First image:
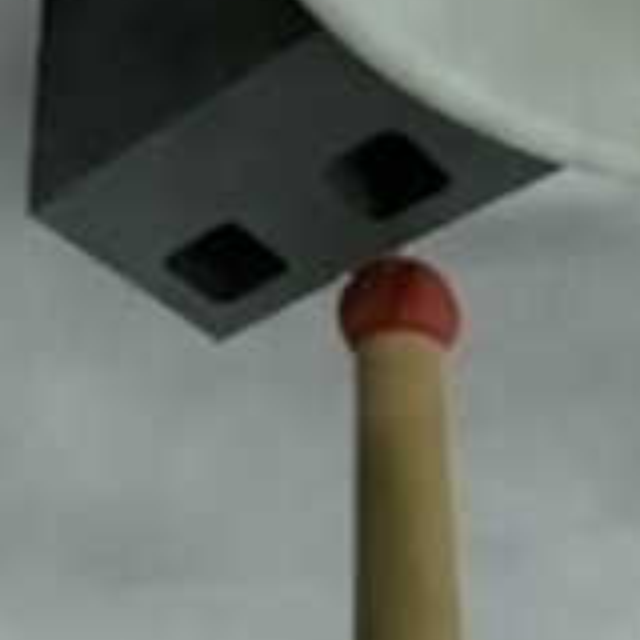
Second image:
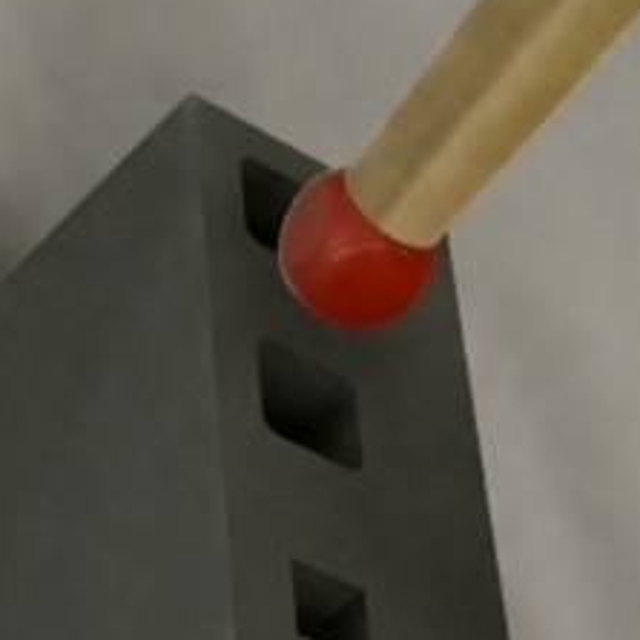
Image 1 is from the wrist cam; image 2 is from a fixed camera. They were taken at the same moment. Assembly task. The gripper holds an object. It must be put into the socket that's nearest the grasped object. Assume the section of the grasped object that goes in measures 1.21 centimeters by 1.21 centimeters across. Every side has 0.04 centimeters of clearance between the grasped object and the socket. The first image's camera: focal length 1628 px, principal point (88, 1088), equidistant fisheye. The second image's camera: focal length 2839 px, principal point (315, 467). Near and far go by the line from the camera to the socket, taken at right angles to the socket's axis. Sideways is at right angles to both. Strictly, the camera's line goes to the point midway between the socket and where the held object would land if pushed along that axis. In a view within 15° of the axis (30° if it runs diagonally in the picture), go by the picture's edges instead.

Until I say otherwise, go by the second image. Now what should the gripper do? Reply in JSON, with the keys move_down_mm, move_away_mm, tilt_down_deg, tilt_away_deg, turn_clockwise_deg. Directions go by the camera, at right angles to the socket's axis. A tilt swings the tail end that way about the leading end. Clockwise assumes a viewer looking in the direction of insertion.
{"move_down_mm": 7.5, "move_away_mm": 0.8, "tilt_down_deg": 8, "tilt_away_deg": -2, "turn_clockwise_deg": -1}
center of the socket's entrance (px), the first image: (384, 177)
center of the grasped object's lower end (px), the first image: (397, 274)
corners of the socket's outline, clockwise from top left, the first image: (310, 171), (395, 125), (458, 183), (374, 225)
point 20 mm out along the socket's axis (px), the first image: (396, 294)
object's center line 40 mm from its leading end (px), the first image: (407, 562)
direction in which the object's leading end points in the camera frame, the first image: [0.04, -0.99, 0.10]
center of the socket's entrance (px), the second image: (309, 403)
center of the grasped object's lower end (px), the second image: (320, 292)
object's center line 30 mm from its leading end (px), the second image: (502, 70)
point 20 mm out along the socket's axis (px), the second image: (442, 288)
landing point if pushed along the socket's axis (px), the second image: (256, 350)
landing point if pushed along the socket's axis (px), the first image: (391, 217)
